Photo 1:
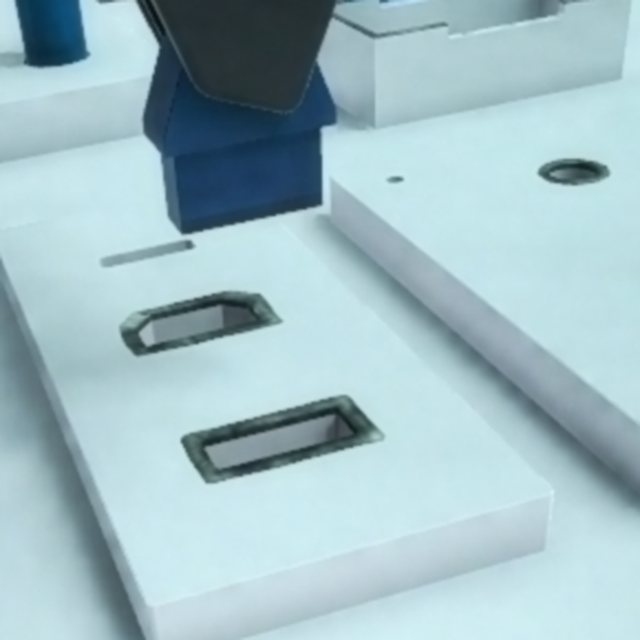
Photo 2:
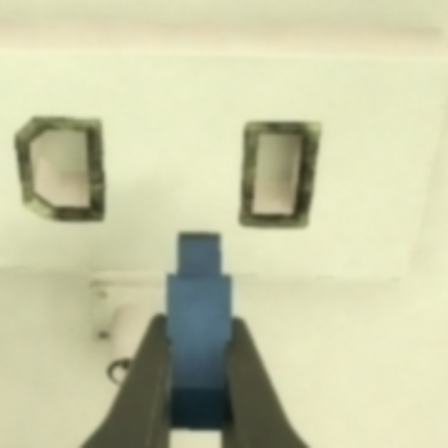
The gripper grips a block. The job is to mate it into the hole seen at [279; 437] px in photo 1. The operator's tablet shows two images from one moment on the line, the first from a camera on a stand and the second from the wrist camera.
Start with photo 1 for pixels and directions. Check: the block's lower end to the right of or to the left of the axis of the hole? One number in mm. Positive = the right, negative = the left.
-2.2

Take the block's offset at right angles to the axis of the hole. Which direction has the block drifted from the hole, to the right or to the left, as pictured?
It has drifted to the left.

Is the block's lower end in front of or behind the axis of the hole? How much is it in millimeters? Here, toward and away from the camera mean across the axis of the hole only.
behind, 12.8 mm

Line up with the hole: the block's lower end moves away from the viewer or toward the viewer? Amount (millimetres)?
toward, 12.8 mm

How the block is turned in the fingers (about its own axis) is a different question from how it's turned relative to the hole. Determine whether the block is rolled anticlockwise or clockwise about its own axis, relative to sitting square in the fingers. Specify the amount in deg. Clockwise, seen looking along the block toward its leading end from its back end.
0°
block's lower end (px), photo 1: [245, 211]
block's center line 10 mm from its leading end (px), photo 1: [239, 129]
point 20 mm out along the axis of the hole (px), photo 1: [269, 293]
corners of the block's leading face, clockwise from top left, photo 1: [167, 216], [304, 188], [323, 205], [182, 235]
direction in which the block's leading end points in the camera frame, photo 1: [0.08, 0.77, 0.63]
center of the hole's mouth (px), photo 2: [276, 177]
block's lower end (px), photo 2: [197, 274]
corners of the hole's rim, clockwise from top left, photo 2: [258, 132], [304, 134], [294, 219], [251, 218]
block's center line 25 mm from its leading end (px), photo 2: [197, 404]
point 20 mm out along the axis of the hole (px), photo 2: [280, 262]
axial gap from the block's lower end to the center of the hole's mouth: 25.1 mm
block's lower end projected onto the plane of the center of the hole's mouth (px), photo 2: [201, 167]
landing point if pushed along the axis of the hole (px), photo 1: [259, 388]

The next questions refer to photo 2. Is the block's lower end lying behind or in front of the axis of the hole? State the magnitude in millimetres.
in front, 2.5 mm

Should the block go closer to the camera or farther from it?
Farther
